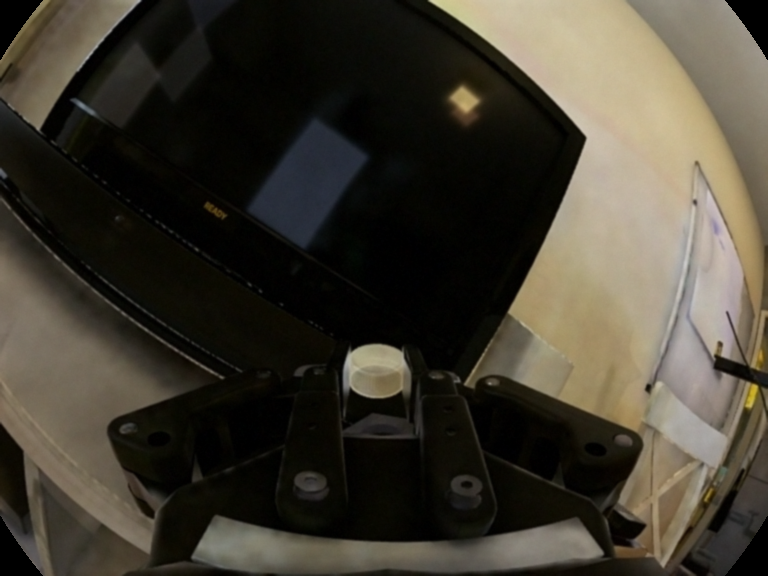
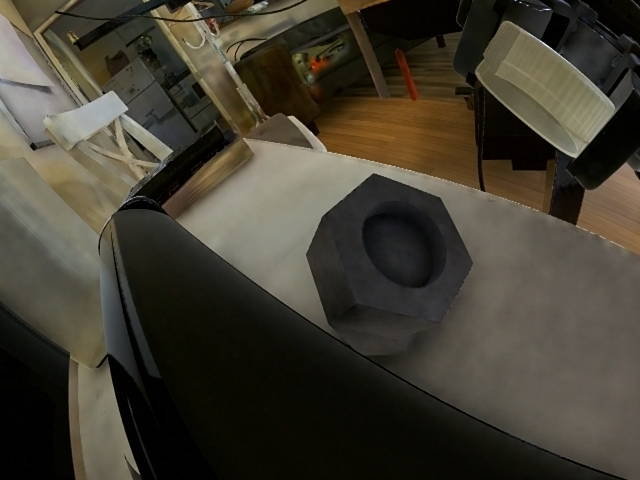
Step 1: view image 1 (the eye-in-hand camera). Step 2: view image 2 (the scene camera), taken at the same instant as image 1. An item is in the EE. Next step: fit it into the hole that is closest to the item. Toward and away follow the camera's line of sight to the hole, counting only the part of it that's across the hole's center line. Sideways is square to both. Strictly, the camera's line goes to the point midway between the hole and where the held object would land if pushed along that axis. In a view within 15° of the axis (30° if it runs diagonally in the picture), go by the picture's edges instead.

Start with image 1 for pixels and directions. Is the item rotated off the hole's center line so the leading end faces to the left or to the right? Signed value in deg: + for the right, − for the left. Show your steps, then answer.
Leading end at (376, 380)
10 mm back along its center line: (377, 363)
If it were straight, that would be at (375, 362)
The difference has a component of 1.9 px to the right
At about 2.18 px/mm, that's 1.9 / 2.18 = 0.9 mm
Its rear end leans asin(0.9 / 10) = 5° that way, so its leading end points to the left
Answer: -5

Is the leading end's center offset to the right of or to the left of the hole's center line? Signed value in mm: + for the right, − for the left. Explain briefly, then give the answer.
Leading end at (376, 380), hole at (380, 440)
Gap along the axis ≈ 49.6 mm
Pushed straight in, it lands at (382, 448)
Its miss has a component of 1.0 px to the right
Scale that way ≈ 1.75 px/mm
Offset = 1.0 / 1.75 = 0.6 mm
Answer: 0.6

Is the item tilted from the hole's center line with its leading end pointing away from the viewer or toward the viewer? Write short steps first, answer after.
If it were straight, the item would be seen about 54° from end-on
It's seen about 53° from end-on
Its rear end leans 54 - 53 = 1° toward the viewer, so its leading end points away from the viewer
Answer: away

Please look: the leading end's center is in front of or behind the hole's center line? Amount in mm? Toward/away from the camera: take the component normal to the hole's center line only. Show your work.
Image 1: leading end at (376, 380), hole at (380, 440)
Image 2: leading end at (530, 108), hole at (407, 241)
Let g be the gap along the axis, d the offset away from image 1's camera, and s the offset to the right in image 1
s ≈ 0.6 mm
In image 1 it looks 28.8 mm out along the axis: 0.68 g + 0.73 d = 28.8
In image 2 it looks 37.4 mm out along the axis: 0.65 g - 0.76 d + 0.03 s = 37.4
Solving: g = 49.6 mm, d = -6.8 mm
Answer: in front, 6.8 mm
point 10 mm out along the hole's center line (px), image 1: (379, 428)
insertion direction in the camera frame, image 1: [0.05, 0.95, 0.32]
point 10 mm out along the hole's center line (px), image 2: (424, 224)
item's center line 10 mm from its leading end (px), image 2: (556, 70)
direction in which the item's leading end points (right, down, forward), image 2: [-0.18, 0.52, 0.83]
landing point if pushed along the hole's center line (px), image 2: (418, 228)
